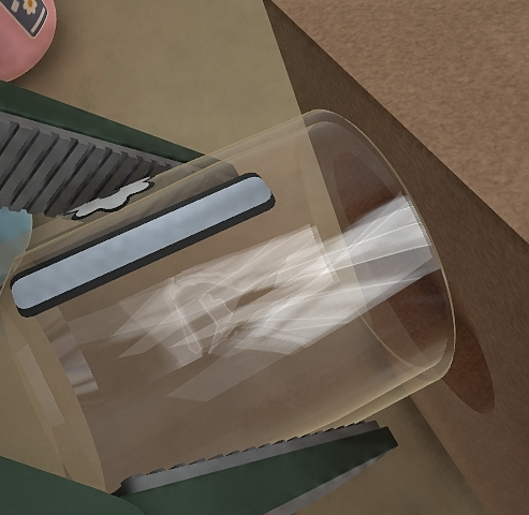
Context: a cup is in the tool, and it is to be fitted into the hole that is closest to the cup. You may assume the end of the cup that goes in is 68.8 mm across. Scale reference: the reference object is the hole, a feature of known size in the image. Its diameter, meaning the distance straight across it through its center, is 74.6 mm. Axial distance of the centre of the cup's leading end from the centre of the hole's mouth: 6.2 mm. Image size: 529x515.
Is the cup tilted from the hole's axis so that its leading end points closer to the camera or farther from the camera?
Farther
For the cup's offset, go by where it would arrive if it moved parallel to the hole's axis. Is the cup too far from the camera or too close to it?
Too close to the camera, by 11 mm.
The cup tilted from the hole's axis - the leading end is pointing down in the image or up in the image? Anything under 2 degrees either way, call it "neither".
Down
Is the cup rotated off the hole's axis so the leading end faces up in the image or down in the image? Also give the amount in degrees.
2.8 degrees down
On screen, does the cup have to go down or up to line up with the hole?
Down
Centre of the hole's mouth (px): (405, 282)
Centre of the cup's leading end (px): (367, 247)
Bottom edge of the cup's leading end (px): (433, 379)
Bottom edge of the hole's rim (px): (479, 412)
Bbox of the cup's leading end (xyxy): [298, 107, 457, 378]
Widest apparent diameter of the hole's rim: 303 px
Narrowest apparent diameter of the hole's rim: 63 px
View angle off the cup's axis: 69.7 degrees
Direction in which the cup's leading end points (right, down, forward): [0.88, -0.41, 0.23]
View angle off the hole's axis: 78.3 degrees
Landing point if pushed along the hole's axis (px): (389, 234)
